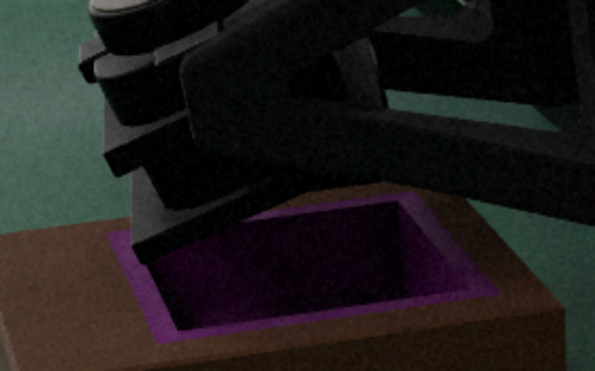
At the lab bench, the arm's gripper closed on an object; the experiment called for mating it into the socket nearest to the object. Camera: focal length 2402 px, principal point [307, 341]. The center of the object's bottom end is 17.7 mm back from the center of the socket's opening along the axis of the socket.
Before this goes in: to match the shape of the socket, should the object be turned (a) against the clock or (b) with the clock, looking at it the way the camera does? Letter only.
a

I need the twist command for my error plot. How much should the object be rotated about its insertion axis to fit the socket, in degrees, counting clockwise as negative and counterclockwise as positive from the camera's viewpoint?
10.4°

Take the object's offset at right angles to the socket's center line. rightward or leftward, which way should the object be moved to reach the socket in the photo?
rightward

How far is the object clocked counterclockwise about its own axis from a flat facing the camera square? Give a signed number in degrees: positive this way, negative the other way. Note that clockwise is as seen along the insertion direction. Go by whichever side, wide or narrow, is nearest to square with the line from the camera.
-7.6

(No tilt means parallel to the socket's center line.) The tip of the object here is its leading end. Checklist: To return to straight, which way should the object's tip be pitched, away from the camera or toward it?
The tip should be pitched 5.3° toward the camera.

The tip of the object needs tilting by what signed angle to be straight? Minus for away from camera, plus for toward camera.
+5.3°

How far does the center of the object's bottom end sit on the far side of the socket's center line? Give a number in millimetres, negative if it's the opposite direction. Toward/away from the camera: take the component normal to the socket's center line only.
2.0

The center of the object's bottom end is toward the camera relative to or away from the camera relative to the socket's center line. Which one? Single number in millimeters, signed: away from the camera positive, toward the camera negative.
2.0

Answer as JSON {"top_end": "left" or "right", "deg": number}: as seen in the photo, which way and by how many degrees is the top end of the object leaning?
{"top_end": "left", "deg": 21.2}

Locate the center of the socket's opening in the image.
[294, 262]

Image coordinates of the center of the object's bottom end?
[263, 156]

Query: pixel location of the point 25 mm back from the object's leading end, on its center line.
[195, 24]

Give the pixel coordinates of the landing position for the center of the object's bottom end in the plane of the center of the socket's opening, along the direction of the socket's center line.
[270, 259]

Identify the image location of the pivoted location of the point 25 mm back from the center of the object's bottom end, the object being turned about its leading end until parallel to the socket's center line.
[252, 5]

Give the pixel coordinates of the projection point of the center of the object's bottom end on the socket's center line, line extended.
[288, 159]
